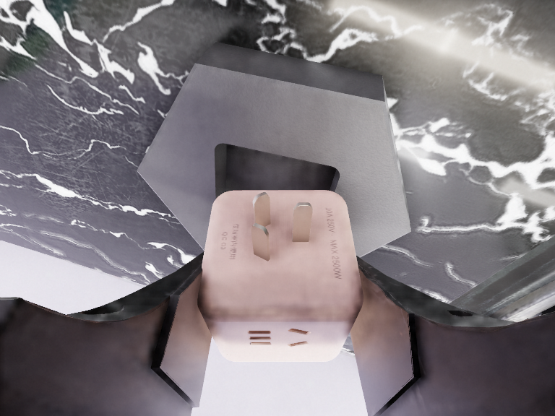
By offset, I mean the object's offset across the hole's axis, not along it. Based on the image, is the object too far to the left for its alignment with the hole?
No
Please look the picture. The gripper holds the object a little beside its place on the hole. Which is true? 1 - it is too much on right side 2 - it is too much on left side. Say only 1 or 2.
1
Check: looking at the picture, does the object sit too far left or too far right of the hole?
Too far right
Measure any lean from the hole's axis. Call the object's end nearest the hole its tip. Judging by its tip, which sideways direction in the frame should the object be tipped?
Right
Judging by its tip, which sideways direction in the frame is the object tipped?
Left
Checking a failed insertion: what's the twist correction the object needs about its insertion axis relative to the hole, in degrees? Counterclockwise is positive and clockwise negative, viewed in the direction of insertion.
-6.8°
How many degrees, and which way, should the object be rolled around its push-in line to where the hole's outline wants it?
6.8° clockwise.
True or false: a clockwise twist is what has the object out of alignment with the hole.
False
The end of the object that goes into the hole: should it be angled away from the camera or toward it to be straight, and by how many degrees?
Away from the camera, 2.8°
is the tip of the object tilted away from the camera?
no
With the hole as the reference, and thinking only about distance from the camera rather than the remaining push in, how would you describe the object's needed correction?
Closer to the camera
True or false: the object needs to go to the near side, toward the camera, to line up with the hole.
True
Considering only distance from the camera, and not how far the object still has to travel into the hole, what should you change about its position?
Move it closer to the camera
